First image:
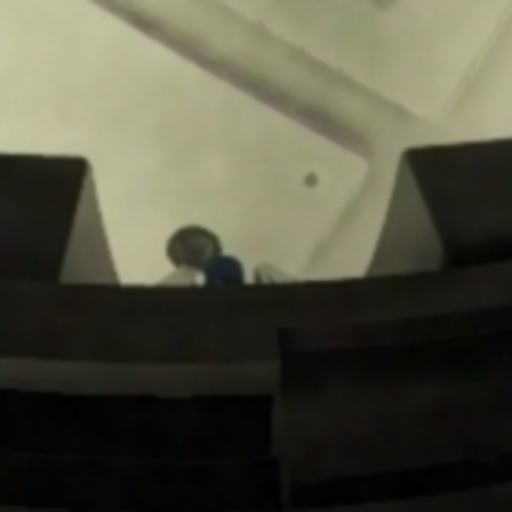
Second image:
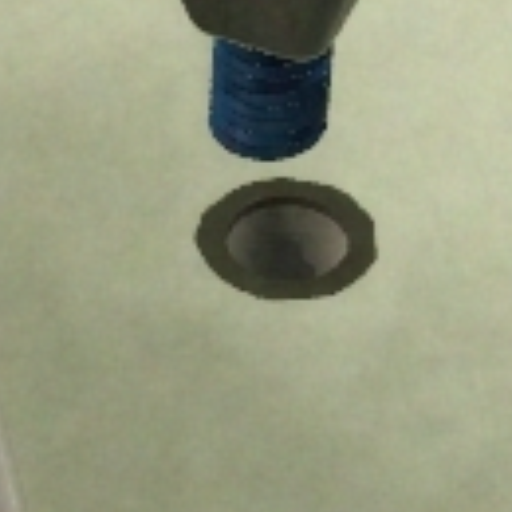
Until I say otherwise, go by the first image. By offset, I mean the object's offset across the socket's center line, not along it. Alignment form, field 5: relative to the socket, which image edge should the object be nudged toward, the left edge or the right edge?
Left edge
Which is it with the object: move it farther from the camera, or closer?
Move it farther from the camera, 4 mm.
